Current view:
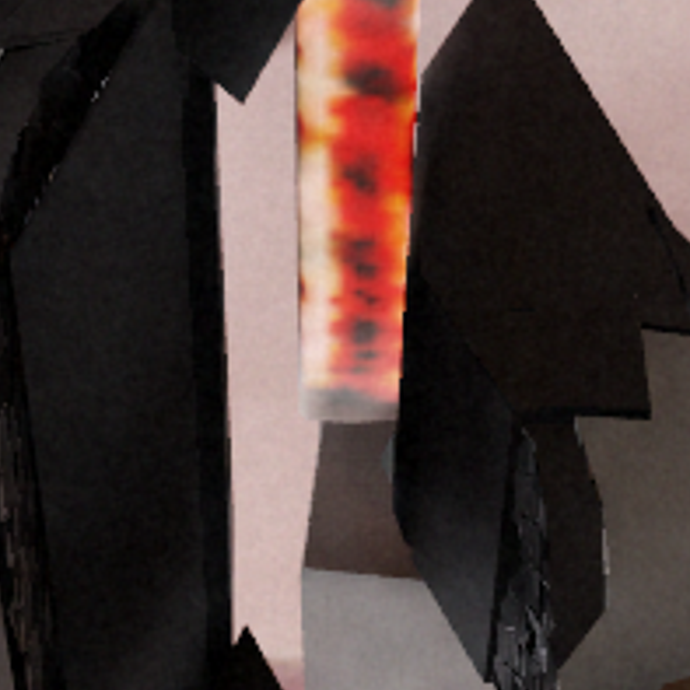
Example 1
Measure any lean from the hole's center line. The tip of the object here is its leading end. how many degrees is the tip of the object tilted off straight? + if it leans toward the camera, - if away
+8°
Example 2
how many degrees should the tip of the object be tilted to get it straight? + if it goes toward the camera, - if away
-8°
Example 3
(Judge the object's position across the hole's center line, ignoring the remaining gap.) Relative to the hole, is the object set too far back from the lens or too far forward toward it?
Too far forward toward the lens, 1.8 mm.
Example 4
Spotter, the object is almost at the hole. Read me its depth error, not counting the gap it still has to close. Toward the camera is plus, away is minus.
+1.8 mm
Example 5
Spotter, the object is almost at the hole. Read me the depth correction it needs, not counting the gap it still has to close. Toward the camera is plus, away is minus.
-1.8 mm
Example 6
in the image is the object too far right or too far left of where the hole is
too far left
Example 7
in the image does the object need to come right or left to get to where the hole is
right
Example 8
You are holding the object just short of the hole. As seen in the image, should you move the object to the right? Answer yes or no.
Yes
